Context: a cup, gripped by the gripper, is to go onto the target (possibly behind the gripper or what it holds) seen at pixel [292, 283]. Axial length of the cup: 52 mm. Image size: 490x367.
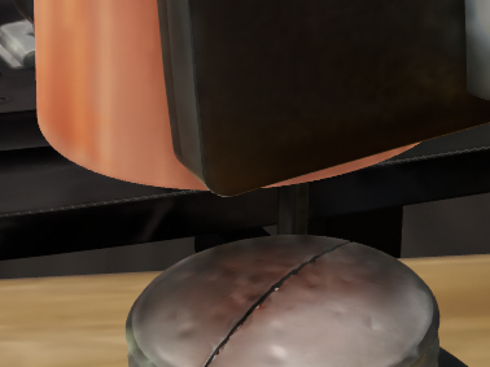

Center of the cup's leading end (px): [249, 98]
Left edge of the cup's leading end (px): [36, 108]
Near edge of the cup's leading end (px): [248, 197]
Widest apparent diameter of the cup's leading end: 425 px
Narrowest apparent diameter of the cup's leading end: 177 px
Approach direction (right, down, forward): [0.05, 0.78, 0.63]
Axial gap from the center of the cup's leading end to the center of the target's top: 0.0158 m
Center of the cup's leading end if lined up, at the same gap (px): [291, 130]
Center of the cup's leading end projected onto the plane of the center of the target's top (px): [253, 247]
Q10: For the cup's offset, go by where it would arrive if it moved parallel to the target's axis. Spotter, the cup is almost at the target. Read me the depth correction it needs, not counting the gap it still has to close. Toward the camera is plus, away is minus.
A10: +7.6 mm
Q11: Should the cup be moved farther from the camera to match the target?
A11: No
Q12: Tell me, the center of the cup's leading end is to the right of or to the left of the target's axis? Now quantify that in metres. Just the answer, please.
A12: 0.0038 m left
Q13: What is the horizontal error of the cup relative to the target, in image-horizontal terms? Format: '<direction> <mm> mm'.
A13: left 3.8 mm
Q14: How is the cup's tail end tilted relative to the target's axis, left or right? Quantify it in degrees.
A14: 1.0° left
